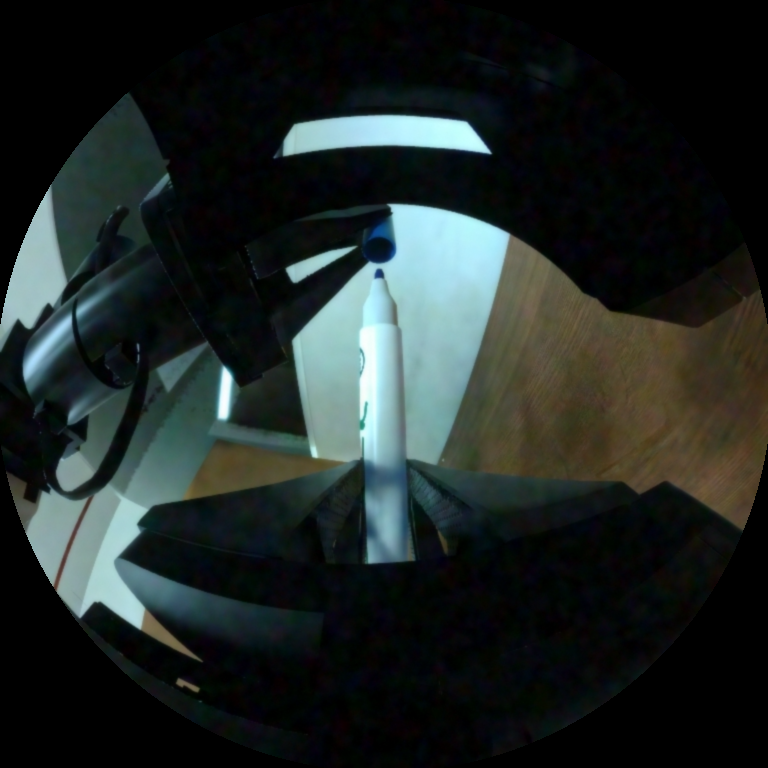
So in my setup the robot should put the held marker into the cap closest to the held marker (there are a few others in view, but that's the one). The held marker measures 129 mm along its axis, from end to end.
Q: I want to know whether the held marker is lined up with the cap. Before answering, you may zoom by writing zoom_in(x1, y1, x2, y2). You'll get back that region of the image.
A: zoom_in(290, 200, 430, 340)
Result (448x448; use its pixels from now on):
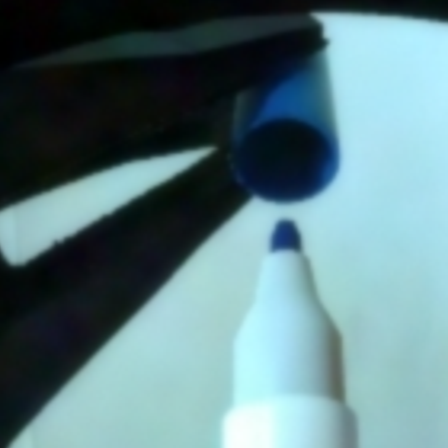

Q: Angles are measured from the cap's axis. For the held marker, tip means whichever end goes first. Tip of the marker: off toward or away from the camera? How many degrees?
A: Toward, 22°

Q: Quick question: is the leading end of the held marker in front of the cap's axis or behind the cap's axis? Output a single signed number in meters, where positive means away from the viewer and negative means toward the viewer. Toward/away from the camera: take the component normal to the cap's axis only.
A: +0.0006

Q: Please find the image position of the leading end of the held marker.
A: (285, 220)

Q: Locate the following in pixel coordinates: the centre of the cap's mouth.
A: (285, 160)

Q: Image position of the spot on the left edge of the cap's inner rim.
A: (236, 160)

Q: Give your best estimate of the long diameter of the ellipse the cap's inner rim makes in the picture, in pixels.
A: 97 px

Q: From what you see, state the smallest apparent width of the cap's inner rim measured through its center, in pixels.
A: 80 px

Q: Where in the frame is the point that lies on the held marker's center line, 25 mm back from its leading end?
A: (289, 399)

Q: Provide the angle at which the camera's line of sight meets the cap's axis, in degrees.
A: 30°

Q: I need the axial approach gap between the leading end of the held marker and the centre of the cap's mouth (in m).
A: 0.0145 m

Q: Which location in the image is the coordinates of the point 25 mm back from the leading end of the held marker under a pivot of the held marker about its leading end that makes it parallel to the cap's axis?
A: (284, 351)

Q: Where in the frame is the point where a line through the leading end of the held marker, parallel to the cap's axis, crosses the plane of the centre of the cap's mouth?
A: (286, 163)

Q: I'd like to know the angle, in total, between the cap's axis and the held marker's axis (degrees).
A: 22°
